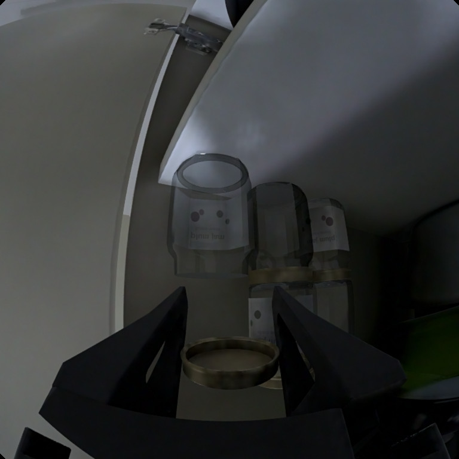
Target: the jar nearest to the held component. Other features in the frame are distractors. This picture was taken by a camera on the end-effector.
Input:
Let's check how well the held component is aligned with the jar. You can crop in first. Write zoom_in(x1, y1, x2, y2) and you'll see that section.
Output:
zoom_in(130, 170, 380, 420)
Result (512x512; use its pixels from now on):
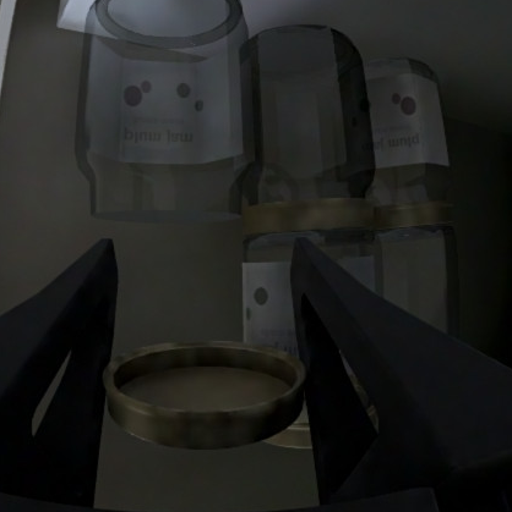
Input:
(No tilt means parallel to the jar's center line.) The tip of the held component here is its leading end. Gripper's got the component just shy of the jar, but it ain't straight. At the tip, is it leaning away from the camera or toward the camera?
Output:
Toward
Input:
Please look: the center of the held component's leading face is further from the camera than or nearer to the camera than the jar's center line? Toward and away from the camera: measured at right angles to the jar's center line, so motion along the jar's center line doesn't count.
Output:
Nearer
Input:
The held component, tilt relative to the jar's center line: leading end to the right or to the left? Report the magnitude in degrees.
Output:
0 degrees
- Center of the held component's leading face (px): [204, 369]
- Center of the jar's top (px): [165, 218]
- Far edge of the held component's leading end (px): [200, 340]
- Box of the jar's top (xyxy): [90, 210, 241, 223]
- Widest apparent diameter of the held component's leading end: 205 px
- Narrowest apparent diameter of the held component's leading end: 73 px
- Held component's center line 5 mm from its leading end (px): [205, 387]
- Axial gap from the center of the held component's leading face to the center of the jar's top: 38.2 mm
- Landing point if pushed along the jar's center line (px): [203, 212]
